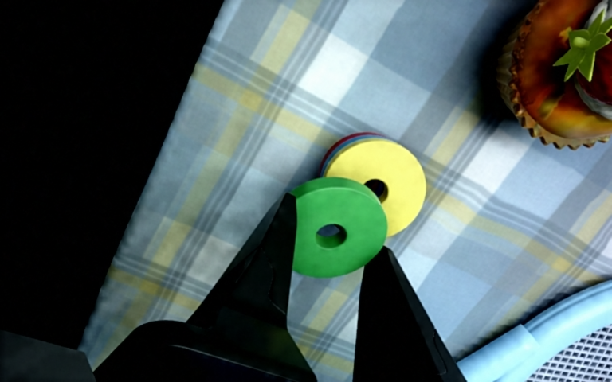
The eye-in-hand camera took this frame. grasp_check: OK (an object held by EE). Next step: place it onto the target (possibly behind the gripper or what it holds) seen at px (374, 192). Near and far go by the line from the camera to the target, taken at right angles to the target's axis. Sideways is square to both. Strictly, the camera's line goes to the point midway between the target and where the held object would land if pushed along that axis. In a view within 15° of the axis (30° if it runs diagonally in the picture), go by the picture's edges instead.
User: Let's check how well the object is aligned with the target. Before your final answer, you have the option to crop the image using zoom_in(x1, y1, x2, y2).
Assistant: zoom_in(230, 82, 530, 382)
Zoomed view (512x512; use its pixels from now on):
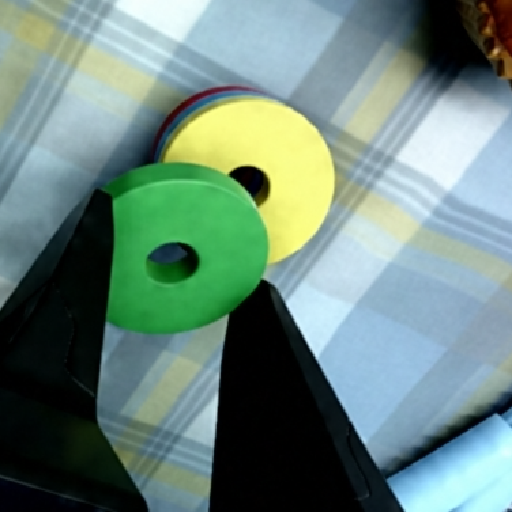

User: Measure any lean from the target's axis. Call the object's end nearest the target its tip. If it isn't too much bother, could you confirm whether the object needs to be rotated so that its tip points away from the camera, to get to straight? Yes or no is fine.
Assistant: Yes

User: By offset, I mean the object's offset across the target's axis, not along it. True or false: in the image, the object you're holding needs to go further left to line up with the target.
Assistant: False

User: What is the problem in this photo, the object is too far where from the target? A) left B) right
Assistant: A

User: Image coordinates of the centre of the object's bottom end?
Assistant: (166,242)

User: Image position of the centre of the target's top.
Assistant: (246,189)

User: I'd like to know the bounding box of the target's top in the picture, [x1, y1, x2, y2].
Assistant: [156, 100, 334, 270]

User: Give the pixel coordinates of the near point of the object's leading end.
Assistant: (128,170)

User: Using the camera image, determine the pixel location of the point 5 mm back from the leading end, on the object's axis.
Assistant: (170,256)

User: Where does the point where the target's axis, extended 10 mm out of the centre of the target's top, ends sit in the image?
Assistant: (255,202)

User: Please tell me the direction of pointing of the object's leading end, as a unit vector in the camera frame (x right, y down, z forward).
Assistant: [-0.10, -0.53, 0.84]

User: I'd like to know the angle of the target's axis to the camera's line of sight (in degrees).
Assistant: 22

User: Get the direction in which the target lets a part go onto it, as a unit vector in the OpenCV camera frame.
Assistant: [-0.03, -0.30, 0.95]

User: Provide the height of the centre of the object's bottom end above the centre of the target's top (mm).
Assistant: 11.5

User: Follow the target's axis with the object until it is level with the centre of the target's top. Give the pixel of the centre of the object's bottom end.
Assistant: (162,224)
